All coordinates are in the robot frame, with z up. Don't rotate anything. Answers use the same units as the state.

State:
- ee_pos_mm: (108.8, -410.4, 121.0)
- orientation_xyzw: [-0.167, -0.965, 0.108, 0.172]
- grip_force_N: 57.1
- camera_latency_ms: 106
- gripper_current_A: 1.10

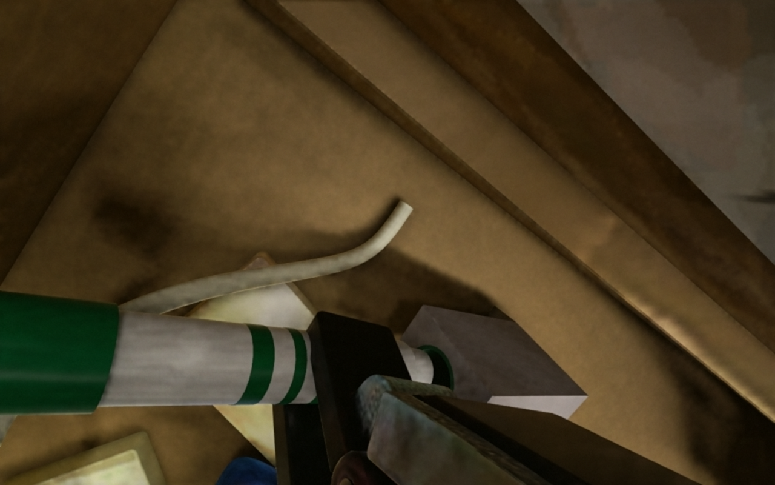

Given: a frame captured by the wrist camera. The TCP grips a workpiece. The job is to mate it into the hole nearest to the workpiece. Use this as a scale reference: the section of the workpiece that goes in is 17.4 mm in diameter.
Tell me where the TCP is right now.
(108.8, -410.4, 121.0)
